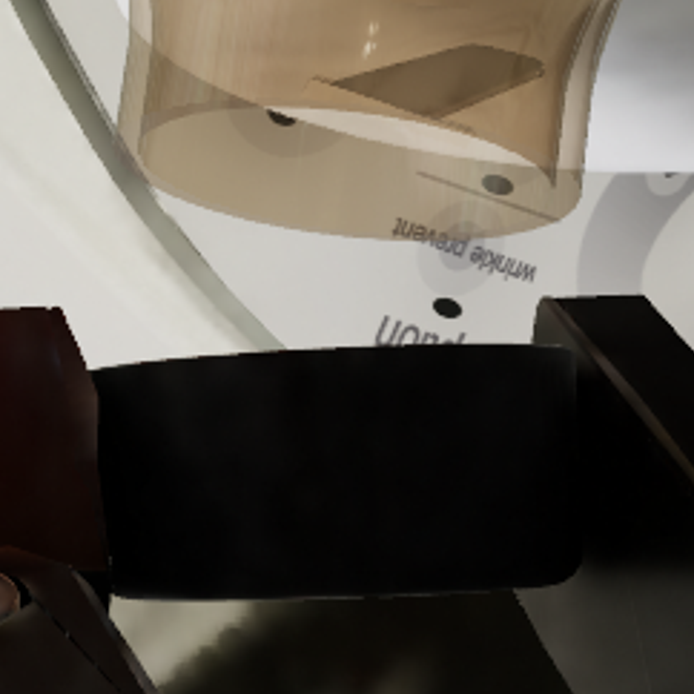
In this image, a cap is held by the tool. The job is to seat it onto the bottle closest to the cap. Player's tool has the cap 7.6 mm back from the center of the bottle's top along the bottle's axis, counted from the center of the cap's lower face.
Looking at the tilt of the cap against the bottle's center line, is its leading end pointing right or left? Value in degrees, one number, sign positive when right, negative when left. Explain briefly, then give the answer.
Leading end at [321, 361]
10 mm back along its center line: [328, 524]
If it were straight, that would be at [297, 521]
The difference has a component of 31.8 px right
At about 16.69 px/mm, that's 31.8 / 16.69 = 1.9 mm
Its back end leans asin(1.9 / 10) = 11° that way, so its leading end points left
Answer: -11
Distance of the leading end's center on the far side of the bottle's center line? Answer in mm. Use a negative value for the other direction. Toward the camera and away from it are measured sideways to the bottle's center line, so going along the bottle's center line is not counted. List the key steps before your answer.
Leading end at [321, 361], bottle at [343, 177]
Gap along the axis ≈ 7.6 mm
Pushed straight on, it lands at [339, 242]
Its miss has a component of 65.0 px farther from the camera
Scale that way ≈ 4.63 px/mm
Offset = 65.0 / 4.63 = 14.0 mm
Answer: 14.0
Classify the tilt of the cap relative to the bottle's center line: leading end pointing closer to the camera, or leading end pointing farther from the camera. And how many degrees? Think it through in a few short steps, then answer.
If it were straight, the cap would be seen about 78° from end-on
It's seen about 87° from end-on
Its back end leans 87 - 78 = 9° farther from the camera, so its leading end points closer to the camera
Answer: Closer, 9°
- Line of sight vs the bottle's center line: 74°
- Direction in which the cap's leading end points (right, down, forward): [-0.04, -1.00, 0.03]
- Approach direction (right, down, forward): [0.18, -0.97, 0.15]
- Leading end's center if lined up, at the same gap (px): [323, 307]
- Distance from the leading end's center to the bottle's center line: 14.1 mm
